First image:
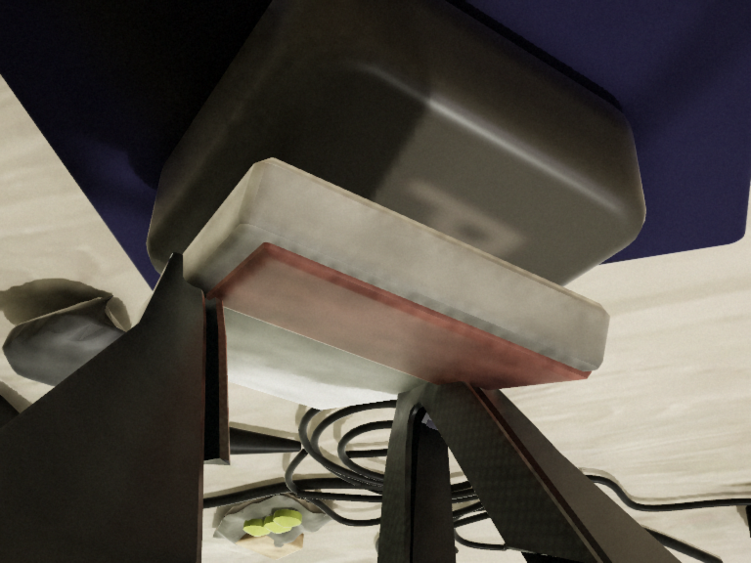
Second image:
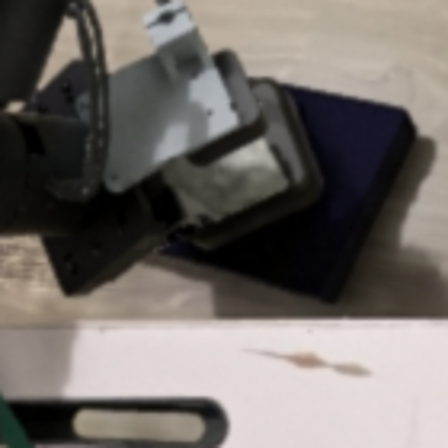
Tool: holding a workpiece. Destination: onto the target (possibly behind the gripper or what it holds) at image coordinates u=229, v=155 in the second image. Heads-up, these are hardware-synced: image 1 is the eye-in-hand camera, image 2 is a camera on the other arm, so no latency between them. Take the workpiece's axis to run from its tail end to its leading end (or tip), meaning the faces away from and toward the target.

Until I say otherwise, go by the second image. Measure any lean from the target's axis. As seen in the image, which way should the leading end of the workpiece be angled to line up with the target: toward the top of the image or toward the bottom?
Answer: top
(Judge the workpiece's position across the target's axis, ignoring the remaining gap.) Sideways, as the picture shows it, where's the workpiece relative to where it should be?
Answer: Too far left
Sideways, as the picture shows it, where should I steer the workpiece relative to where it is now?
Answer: Further right
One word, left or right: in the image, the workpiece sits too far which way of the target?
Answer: left
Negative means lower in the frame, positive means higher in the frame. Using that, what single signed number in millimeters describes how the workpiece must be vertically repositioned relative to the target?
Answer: +27 mm
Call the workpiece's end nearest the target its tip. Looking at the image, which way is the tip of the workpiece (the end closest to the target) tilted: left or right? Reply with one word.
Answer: left
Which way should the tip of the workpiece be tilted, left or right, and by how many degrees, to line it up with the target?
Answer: Right, 18 degrees
